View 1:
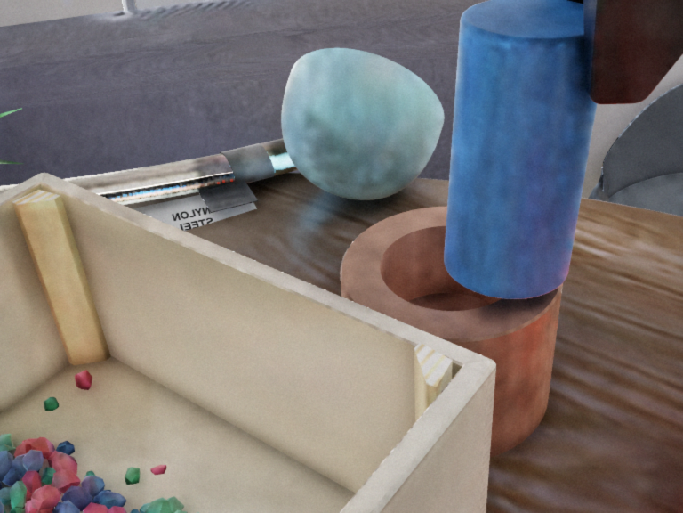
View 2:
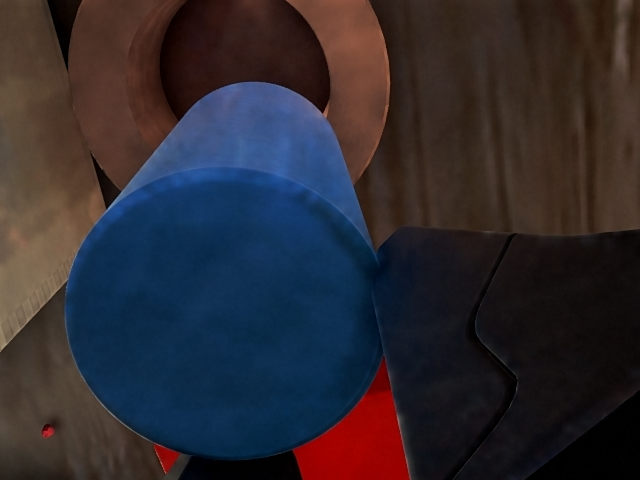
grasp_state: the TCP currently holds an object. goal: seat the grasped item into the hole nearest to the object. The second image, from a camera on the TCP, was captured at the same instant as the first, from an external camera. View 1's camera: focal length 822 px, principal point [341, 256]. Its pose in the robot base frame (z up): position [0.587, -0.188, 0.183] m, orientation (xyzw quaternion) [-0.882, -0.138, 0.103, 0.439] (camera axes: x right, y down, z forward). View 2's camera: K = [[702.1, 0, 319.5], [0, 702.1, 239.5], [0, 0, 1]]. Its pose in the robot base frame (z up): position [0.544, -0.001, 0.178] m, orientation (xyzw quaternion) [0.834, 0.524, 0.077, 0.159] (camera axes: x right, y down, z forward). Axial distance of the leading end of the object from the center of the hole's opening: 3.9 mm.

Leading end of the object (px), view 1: [505, 264]
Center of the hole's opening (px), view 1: [449, 265]
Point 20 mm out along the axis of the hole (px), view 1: [451, 197]
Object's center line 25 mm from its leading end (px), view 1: [515, 171]
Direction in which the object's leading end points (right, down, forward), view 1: [0.01, 0.84, 0.54]
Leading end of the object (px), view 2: [255, 168]
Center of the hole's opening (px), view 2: [227, 88]
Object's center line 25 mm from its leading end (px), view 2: [247, 211]
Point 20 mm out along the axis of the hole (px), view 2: [205, 108]
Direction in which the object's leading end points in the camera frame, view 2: [-0.04, -0.33, 0.94]
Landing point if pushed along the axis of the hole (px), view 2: [258, 163]
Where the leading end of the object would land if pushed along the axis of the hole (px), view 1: [504, 277]

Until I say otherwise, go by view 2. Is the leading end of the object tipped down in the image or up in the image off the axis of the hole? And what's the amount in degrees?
1° down

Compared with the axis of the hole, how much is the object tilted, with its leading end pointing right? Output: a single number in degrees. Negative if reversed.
-5

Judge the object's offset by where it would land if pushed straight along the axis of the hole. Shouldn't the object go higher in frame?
Yes

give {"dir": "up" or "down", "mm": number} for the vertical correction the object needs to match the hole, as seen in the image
{"dir": "up", "mm": 13.0}

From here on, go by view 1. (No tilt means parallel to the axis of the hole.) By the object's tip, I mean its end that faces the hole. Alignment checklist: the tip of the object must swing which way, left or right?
right

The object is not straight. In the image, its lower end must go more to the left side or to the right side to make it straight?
right
